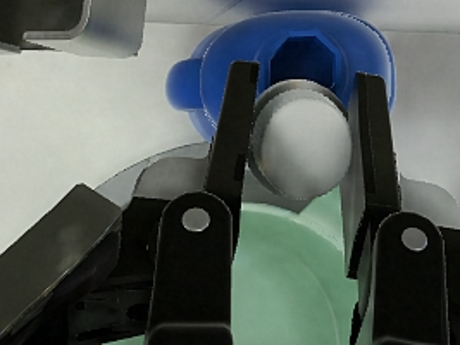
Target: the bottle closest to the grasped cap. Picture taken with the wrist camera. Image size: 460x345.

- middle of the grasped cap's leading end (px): (295, 136)
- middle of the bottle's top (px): (303, 70)
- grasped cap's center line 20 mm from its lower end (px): (303, 144)
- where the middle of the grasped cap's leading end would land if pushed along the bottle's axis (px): (295, 135)
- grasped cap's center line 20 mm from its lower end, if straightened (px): (298, 138)
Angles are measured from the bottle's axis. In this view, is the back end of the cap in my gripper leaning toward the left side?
No
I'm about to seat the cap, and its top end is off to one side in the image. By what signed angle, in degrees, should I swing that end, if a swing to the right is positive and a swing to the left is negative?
-4°
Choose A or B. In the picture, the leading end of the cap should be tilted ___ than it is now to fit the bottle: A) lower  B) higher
A
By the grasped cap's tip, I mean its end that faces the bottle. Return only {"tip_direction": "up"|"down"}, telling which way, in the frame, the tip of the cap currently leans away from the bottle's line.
{"tip_direction": "up"}
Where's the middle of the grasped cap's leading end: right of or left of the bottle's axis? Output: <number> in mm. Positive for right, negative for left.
-1.4
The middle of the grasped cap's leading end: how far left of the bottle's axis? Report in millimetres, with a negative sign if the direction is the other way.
1.4
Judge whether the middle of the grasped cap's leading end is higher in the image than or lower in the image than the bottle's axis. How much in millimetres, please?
lower, 14.8 mm
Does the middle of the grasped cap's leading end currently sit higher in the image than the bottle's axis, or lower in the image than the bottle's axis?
lower
